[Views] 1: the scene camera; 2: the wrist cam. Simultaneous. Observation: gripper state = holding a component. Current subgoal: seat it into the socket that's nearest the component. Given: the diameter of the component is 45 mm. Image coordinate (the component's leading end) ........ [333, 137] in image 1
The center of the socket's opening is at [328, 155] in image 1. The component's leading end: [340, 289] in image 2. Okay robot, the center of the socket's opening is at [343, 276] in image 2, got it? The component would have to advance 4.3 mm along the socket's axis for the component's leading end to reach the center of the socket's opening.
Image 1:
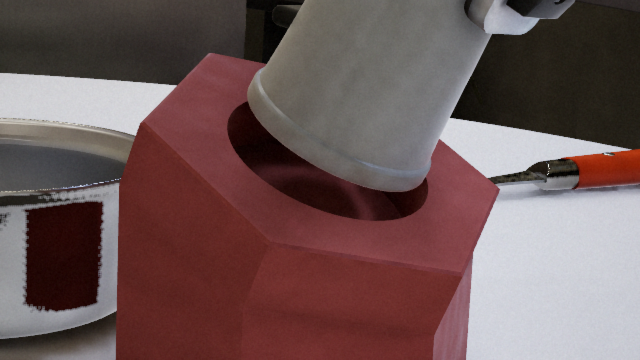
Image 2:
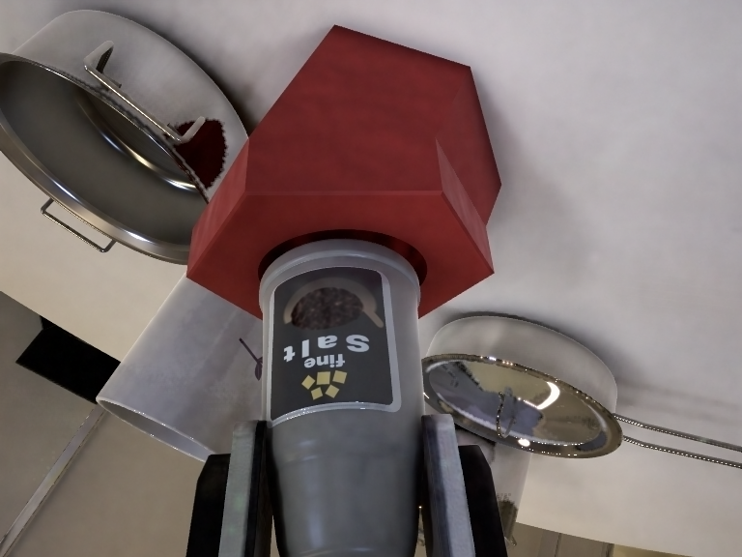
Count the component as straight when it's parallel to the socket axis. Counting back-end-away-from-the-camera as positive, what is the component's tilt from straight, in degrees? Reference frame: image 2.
-9 degrees

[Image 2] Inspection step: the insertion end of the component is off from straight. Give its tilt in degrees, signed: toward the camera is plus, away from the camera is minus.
-9°

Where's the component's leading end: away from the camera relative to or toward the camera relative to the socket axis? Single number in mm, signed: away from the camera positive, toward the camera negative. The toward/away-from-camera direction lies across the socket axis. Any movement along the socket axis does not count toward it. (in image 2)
-0.5

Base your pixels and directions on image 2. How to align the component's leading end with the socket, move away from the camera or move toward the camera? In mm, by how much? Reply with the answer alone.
away, 0.5 mm
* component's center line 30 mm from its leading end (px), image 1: [394, 25]
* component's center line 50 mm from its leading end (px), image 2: [345, 464]
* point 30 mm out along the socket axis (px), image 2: [345, 376]
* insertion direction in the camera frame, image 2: [-0.05, -0.87, 0.48]
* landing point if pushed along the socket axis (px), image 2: [339, 275]
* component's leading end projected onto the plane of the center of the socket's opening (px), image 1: [327, 153]
